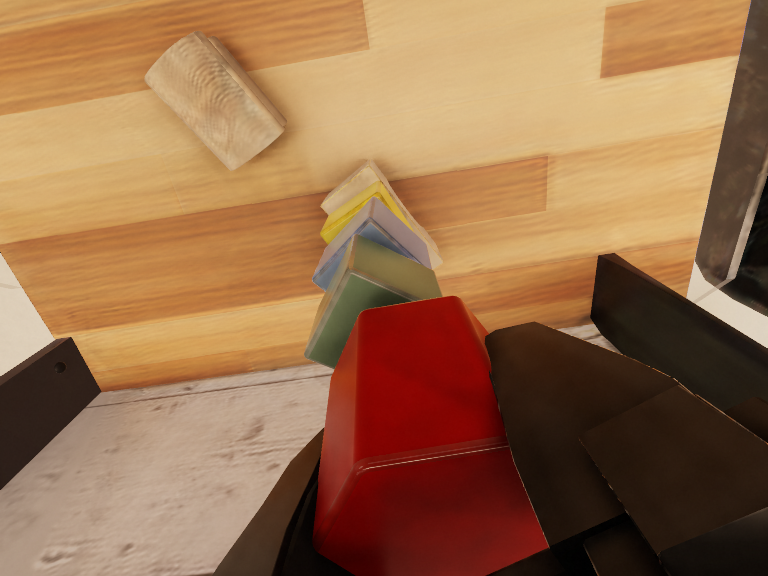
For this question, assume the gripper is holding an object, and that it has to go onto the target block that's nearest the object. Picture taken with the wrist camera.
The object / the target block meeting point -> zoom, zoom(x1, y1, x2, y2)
zoom(220, 150, 640, 570)
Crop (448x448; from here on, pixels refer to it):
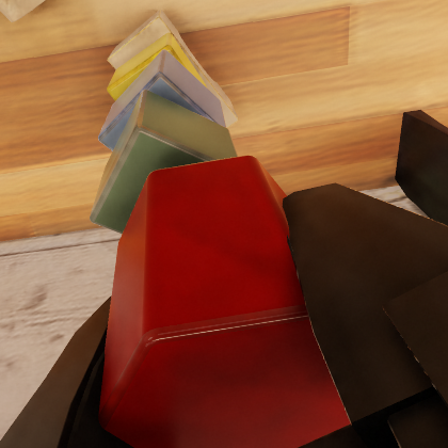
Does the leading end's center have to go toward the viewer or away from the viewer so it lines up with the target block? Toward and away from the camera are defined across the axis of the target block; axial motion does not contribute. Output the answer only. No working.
toward
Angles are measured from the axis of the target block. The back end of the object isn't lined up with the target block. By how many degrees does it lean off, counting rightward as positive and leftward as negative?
+2°
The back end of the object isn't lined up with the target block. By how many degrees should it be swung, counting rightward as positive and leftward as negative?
-2°
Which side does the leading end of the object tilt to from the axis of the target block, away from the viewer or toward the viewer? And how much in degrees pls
3 deg toward
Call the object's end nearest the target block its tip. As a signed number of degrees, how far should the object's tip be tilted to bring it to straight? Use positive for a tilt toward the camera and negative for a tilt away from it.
-3°
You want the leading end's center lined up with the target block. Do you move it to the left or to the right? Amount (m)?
0.0100 m left
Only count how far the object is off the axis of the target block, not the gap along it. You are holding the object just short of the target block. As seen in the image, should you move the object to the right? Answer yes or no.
No
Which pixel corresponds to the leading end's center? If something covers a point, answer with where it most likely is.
(209, 229)
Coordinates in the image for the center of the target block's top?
(165, 200)
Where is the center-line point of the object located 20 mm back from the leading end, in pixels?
(225, 298)
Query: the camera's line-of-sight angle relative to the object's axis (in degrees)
40
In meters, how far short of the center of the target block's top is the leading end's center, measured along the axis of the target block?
0.0066 m
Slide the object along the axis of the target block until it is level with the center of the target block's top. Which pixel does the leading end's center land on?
(207, 213)
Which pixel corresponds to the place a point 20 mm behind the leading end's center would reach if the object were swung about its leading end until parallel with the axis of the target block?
(221, 295)
